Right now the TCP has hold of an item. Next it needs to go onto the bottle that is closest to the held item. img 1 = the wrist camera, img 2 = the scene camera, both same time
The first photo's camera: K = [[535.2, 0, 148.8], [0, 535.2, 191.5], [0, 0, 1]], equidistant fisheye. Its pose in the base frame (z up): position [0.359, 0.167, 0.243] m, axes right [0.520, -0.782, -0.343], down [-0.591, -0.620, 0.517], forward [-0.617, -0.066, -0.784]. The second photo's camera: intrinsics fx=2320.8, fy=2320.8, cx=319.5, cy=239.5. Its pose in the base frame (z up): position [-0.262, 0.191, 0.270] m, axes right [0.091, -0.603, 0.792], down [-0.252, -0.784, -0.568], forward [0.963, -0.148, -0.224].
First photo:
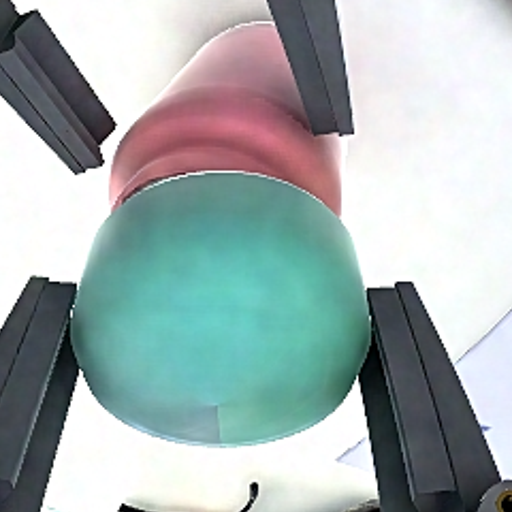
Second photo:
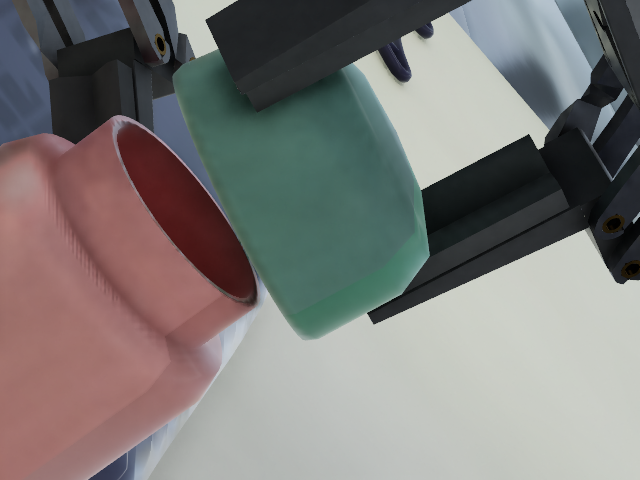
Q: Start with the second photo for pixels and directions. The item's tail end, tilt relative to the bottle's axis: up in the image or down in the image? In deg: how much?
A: Down, 10°
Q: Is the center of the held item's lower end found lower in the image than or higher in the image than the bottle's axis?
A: Lower
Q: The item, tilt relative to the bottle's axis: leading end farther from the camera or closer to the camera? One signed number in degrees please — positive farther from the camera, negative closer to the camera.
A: -8
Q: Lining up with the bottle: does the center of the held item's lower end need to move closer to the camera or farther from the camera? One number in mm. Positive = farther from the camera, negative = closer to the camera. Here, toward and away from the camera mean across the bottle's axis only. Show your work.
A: The second photo: leading end at (240, 207), bottle at (186, 211)
The first photo: leading end at (222, 279), bottle at (199, 251)
Let g be the gap along the axis, d the offset away from the second photo's camera, and s the offset downward in the second photo
s ≈ 6.8 mm
In the second photo it looks 11.0 mm out along the axis: 0.97 g + 0.26 d = 11.0
In the first photo it looks 4.3 mm out along the axis: 0.66 g - 0.68 d + 0.31 s = 4.3
Solving: g = 9.7 mm, d = 6.2 mm
Final answer: -6.2
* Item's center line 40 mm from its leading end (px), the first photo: (217, 402)
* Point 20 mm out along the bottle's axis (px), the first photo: (178, 298)
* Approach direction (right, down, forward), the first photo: [0.34, -0.52, 0.78]
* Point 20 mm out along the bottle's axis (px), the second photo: (253, 162)
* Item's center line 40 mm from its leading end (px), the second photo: (392, 133)
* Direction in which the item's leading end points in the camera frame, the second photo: [-0.90, 0.44, 0.08]
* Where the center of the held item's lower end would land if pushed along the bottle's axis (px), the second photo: (208, 230)
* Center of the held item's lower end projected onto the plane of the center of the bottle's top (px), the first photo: (230, 257)
